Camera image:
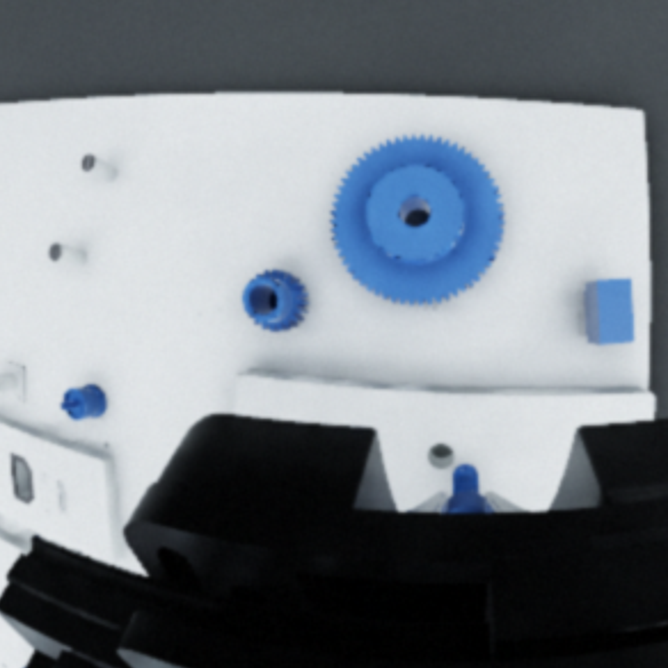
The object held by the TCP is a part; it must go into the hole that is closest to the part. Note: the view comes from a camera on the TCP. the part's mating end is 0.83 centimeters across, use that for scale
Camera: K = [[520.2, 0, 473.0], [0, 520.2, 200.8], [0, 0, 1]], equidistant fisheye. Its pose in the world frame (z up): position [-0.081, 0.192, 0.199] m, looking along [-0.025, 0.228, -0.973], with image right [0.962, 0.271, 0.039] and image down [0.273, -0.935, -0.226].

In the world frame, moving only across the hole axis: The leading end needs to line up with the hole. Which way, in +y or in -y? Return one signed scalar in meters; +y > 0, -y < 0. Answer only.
+0.0031

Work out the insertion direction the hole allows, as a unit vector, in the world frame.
[0.00, 0.00, -1.00]

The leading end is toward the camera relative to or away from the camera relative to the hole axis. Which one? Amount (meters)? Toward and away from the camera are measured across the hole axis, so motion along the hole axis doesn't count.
Away, 0.0055 m

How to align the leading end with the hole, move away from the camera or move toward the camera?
Toward

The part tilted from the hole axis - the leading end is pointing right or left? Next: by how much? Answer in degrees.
0 deg

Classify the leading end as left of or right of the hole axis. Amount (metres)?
Right, 0.0082 m

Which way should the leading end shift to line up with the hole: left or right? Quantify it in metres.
Left, 0.0082 m

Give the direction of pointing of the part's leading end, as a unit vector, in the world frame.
[-0.06, 0.25, -0.97]

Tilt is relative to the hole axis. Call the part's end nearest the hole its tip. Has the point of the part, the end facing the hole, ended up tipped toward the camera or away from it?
Toward the camera

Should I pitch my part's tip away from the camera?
Yes.
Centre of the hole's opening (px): (440, 456)
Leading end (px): (465, 473)
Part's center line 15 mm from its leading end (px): (466, 497)
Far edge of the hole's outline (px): (441, 468)
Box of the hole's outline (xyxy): [427, 444, 454, 468]
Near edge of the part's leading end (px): (465, 462)
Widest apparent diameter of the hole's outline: 27 px
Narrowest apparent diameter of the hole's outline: 24 px
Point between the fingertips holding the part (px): (463, 502)
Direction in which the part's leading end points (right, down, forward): [-0.03, -0.04, 1.00]
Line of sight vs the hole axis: 15 deg

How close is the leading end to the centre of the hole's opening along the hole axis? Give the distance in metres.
Unclear at this size: about 0.0000 to 0.0050 m. A closer look would settle it.
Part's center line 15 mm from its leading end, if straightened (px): (466, 486)
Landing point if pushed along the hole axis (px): (465, 471)
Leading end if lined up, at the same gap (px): (440, 457)
